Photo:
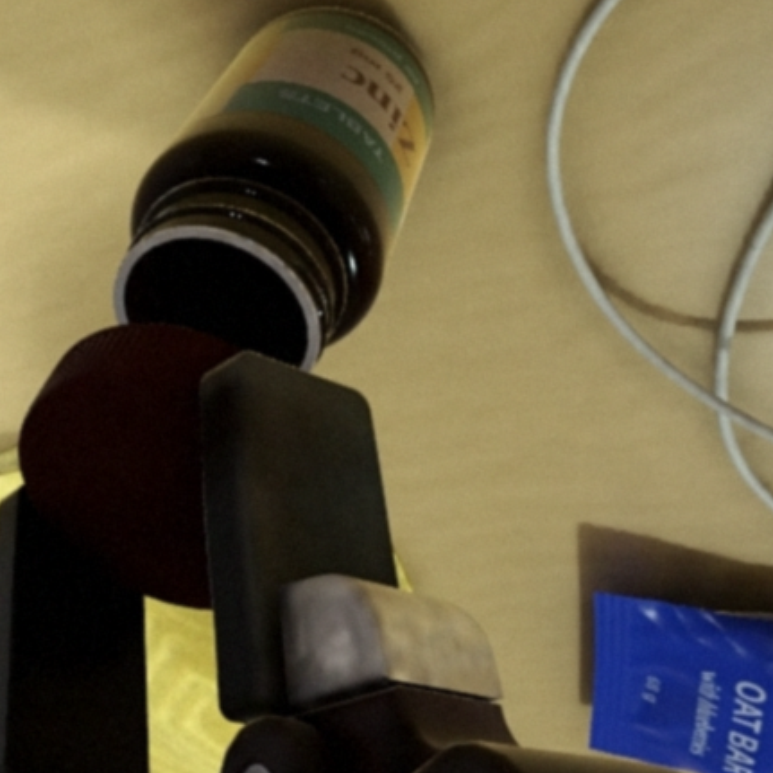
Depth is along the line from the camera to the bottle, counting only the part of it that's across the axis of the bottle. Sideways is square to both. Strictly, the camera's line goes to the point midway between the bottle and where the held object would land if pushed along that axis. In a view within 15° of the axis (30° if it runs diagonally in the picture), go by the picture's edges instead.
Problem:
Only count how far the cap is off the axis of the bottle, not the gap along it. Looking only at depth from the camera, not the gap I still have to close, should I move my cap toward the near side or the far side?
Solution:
Toward the far side.
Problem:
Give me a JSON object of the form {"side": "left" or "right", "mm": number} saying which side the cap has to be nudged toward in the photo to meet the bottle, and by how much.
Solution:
{"side": "left", "mm": 5.0}
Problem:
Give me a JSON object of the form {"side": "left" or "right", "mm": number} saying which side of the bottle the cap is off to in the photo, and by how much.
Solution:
{"side": "right", "mm": 5.0}
